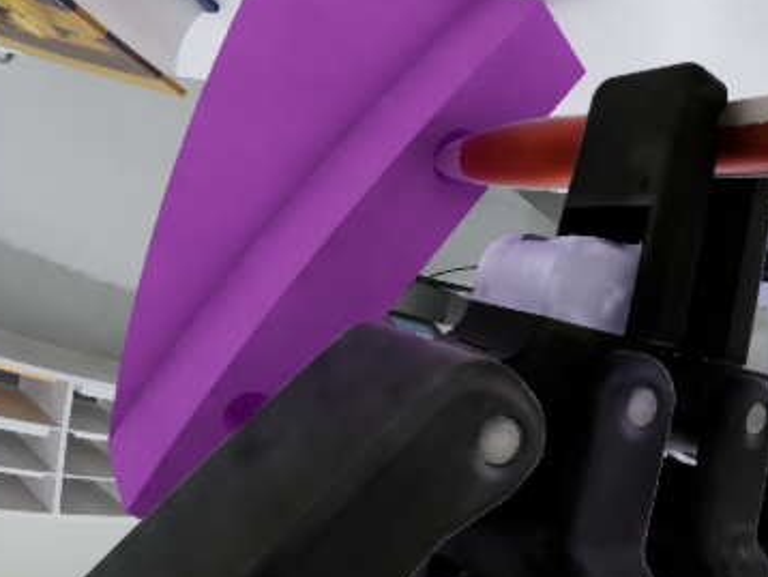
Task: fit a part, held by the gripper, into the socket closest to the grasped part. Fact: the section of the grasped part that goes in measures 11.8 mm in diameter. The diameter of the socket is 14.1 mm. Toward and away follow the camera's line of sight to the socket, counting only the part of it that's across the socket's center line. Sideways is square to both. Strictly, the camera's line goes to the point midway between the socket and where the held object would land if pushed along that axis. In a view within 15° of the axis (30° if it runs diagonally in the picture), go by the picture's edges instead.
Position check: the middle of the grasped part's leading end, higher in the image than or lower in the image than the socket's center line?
Lower
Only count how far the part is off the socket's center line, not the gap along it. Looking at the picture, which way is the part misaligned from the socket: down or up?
Down
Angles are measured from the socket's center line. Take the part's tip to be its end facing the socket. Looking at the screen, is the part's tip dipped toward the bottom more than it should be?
Yes
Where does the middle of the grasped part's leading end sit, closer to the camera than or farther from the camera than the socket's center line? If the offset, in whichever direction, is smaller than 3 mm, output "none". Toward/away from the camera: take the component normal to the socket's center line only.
Closer
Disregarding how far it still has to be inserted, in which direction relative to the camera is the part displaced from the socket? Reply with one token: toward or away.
toward
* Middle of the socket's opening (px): (459, 158)
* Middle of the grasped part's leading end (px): (439, 161)
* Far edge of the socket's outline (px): (481, 169)
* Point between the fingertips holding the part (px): (692, 103)
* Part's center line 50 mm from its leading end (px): (596, 151)
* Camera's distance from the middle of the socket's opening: 15.9 cm
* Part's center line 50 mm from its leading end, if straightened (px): (588, 228)
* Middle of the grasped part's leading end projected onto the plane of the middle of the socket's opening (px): (436, 159)
